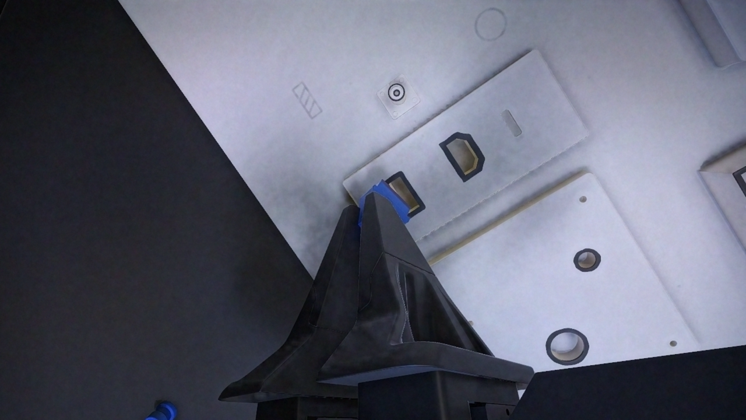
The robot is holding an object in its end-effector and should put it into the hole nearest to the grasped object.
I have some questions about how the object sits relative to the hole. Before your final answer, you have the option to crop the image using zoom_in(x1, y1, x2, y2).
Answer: zoom_in(350, 150, 450, 250)
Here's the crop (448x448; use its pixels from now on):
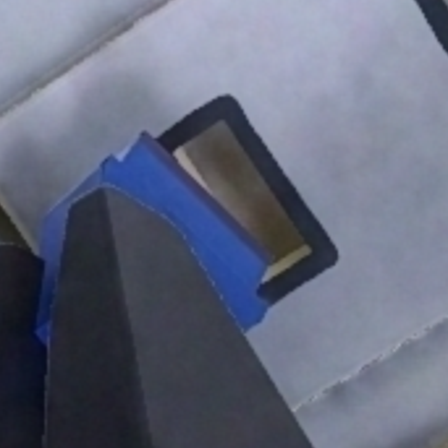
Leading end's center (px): [189, 211]
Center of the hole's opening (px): [242, 202]
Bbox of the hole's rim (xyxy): [170, 117, 313, 286]
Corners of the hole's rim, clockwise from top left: [170, 152], [223, 117], [313, 252], [260, 286]
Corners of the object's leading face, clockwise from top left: [104, 166], [145, 129], [274, 257], [231, 290]
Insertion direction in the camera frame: [0.13, -0.17, 0.98]
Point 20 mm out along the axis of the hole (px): [233, 226]

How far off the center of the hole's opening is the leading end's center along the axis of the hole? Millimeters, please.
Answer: Hard to tell when looking along the axis: about 20 to 39 mm. A side view would help.
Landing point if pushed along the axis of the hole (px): [207, 180]

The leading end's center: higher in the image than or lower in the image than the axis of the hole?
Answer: Higher

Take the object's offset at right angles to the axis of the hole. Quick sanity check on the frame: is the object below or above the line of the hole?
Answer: Above

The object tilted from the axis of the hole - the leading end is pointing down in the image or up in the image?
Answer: Up

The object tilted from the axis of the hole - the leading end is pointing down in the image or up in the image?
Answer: Up

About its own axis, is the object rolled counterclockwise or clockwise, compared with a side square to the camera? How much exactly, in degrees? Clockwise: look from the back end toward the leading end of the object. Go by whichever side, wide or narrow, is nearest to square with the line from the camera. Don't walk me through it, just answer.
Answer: Clockwise, 14°

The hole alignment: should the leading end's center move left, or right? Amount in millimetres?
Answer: Right, 4.1 mm

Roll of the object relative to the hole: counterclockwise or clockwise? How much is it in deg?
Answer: Counterclockwise, 10°

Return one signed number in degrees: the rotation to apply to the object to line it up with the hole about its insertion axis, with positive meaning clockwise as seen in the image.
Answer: 10
